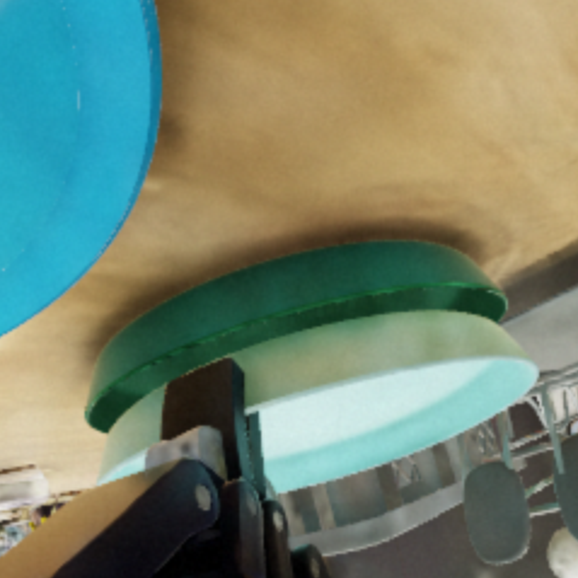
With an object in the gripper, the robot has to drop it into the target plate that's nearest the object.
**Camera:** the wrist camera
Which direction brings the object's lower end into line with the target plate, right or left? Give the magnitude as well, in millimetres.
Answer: Left, 0.4 mm
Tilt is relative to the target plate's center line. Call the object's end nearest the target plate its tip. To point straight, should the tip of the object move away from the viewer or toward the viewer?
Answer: toward
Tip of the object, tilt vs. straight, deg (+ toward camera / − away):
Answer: -6.6°
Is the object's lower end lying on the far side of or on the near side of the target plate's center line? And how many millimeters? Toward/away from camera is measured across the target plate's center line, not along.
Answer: Can't tell exactly from this view: somewhere between 18.0 mm to the near side and 4.0 mm to the far side. I'd look again from closer, or from another side.
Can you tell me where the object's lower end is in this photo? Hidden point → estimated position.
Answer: [309, 404]
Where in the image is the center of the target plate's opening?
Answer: [301, 378]
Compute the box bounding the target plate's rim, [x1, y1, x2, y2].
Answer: [90, 286, 501, 435]
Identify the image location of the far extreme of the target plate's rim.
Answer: [309, 407]
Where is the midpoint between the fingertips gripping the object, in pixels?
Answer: [214, 381]
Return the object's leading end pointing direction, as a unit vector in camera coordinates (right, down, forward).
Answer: [-0.23, -0.91, 0.35]
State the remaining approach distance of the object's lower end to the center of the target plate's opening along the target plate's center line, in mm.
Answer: 12.3 mm
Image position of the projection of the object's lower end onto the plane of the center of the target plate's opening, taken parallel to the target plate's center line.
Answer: [301, 377]
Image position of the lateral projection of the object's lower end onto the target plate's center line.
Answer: [309, 405]
